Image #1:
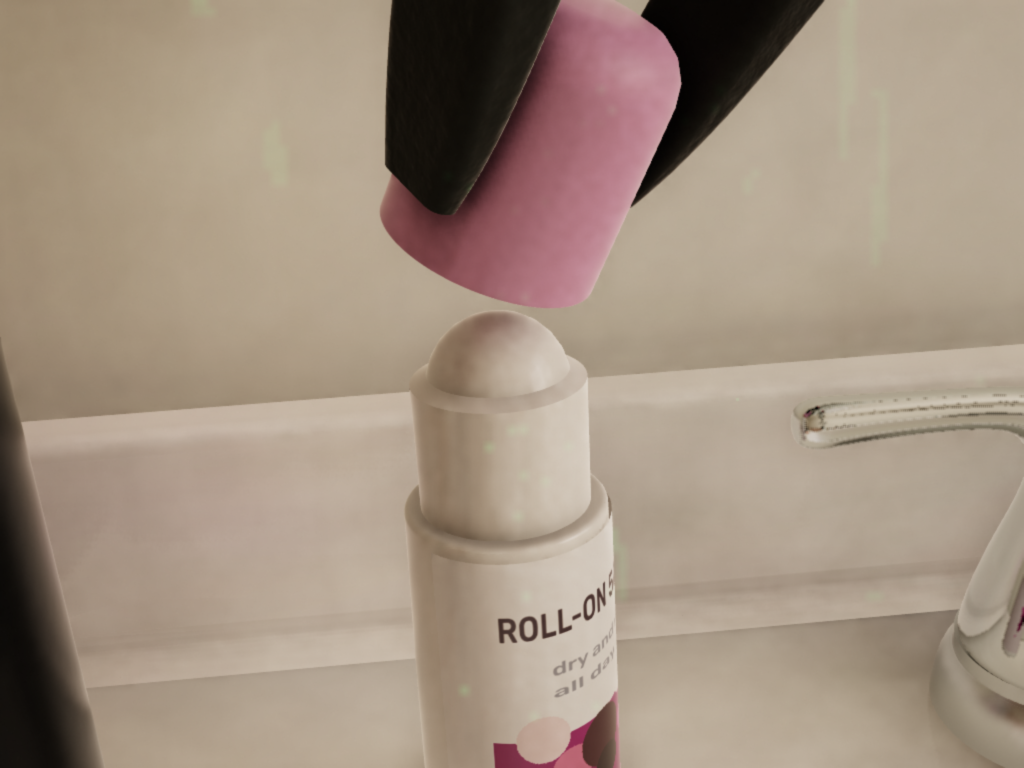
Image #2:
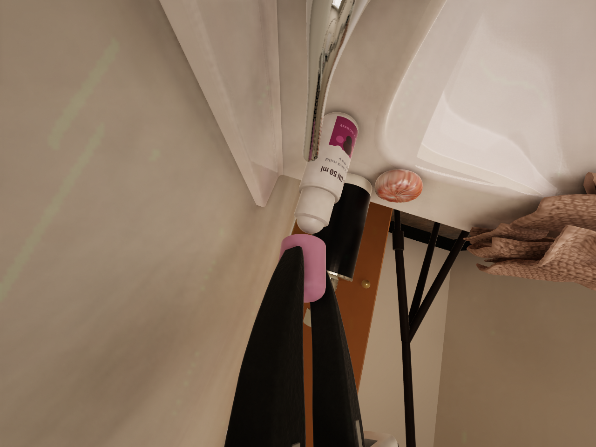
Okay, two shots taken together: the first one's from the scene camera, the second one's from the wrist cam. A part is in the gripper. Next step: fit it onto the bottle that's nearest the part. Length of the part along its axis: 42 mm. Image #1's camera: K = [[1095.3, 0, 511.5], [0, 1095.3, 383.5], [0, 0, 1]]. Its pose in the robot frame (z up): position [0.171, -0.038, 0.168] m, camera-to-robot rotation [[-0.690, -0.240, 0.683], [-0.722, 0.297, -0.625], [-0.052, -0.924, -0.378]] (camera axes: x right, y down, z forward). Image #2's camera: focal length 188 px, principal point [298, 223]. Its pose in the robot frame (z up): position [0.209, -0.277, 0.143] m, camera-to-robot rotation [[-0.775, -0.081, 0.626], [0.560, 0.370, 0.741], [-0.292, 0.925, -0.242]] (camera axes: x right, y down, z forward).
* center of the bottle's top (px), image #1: [494, 314]
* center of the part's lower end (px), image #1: [487, 246]
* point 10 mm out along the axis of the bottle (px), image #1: [490, 256]
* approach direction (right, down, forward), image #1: [0.05, 0.92, 0.38]
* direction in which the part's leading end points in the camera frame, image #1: [-0.36, 0.80, 0.48]
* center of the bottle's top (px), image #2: [307, 232]
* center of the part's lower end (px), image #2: [303, 246]
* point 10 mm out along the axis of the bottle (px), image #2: [303, 244]
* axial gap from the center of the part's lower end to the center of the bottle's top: 11.7 mm
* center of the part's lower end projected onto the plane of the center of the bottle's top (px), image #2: [307, 232]
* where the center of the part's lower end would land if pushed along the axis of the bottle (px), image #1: [491, 315]
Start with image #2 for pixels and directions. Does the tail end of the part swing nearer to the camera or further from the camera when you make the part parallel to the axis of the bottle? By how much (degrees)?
23° further
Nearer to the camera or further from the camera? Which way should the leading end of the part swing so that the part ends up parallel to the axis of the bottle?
nearer
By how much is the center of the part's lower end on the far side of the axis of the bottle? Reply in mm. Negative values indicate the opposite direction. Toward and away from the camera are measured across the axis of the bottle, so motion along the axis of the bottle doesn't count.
0.4
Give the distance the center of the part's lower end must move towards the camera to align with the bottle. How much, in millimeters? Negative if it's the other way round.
0.4
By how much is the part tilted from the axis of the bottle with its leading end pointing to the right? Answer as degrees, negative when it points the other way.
-11
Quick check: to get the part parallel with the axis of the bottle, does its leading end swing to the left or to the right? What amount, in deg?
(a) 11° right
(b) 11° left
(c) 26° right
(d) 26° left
a
